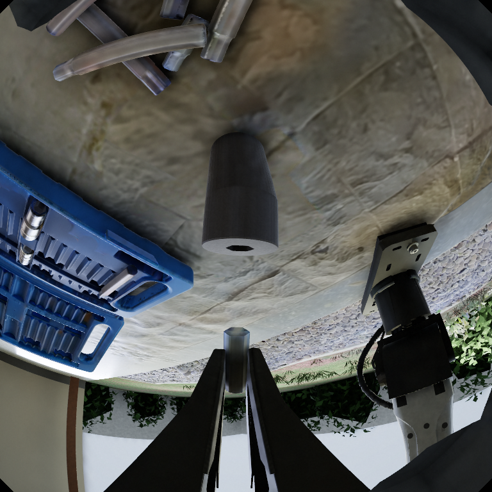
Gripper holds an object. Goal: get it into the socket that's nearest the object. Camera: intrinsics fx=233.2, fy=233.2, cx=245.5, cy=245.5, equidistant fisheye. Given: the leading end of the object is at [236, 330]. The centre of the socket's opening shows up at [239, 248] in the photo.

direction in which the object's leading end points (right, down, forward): [0.03, -1.00, 0.00]
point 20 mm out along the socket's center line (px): [238, 295]
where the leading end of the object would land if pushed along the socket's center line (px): [239, 249]
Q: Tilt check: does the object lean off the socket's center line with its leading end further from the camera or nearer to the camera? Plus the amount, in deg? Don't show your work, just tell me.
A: nearer, 14°
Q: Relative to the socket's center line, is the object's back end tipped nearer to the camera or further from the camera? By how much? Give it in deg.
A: further, 14°
